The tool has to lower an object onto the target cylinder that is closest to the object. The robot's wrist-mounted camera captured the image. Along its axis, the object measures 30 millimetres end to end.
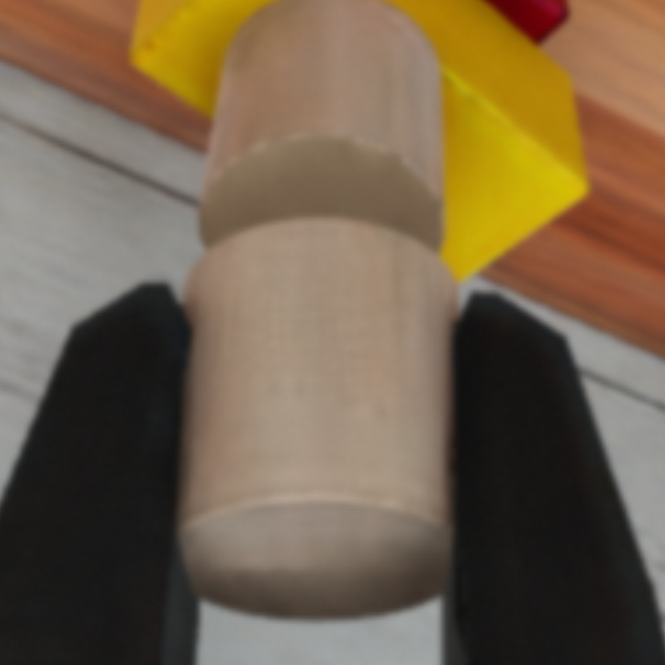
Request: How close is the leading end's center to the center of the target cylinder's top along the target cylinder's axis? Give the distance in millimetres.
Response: 13.0 mm
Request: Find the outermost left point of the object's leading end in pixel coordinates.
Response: (183, 292)
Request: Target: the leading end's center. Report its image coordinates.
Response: (321, 295)
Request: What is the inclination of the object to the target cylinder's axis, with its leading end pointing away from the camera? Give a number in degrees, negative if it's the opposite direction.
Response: -11.1
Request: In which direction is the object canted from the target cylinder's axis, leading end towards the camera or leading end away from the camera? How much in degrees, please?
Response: 11.1° towards
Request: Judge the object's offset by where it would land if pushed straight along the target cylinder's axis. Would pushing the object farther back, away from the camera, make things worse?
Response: No
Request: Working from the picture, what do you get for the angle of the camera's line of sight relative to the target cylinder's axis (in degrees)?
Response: 42.9
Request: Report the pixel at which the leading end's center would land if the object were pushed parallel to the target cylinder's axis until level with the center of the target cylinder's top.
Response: (326, 213)
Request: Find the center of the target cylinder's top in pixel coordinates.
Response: (321, 231)
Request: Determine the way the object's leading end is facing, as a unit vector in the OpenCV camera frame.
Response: [-0.01, -0.80, 0.61]
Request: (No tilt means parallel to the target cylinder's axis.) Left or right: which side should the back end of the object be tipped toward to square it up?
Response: Left
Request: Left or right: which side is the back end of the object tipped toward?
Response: Right
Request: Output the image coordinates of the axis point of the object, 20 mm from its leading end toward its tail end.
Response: (319, 468)
